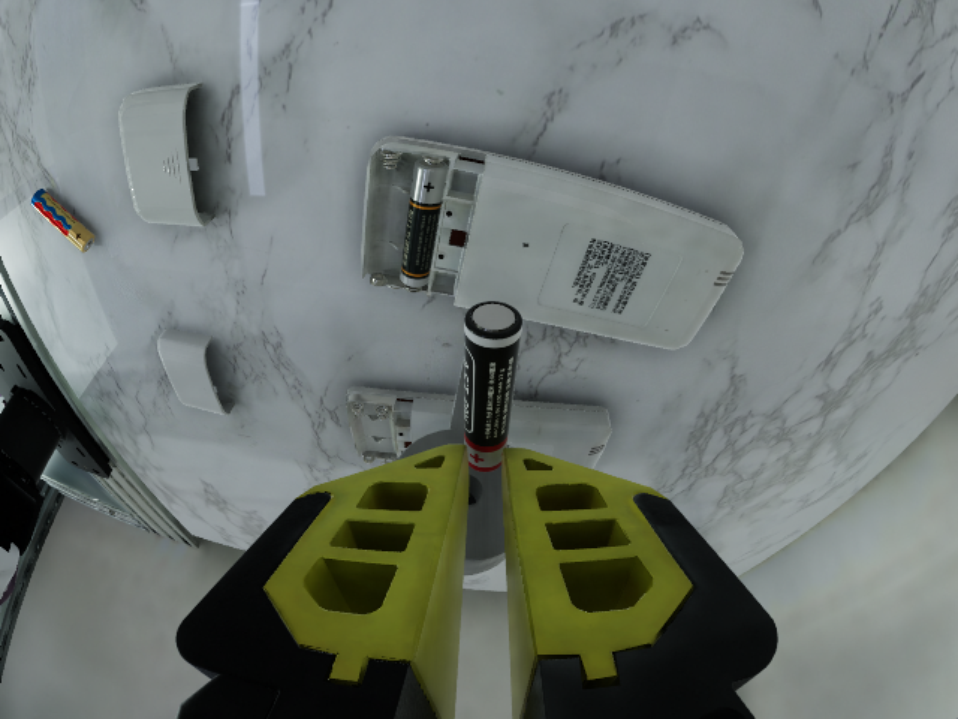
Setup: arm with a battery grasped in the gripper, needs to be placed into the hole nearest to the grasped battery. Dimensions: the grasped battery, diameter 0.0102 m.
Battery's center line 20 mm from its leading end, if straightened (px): (504,409)
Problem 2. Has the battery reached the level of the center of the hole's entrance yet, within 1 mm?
No
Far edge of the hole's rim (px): (471,475)
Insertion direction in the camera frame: [-0.20, 0.70, 0.69]
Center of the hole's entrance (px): (465,489)
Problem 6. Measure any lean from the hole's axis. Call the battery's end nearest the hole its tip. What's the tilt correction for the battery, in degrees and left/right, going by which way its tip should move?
10° left
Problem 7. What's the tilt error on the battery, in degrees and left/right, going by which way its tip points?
10° right
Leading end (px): (484,458)
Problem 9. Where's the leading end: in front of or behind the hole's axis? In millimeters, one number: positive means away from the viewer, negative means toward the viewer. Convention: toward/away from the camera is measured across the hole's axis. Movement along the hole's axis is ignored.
-5.8
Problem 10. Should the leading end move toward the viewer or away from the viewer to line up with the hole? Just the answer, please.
Away
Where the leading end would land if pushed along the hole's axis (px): (464,506)
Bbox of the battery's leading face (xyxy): [464, 441, 504, 475]
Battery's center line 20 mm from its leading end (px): (487,407)
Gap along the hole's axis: 28.4 mm
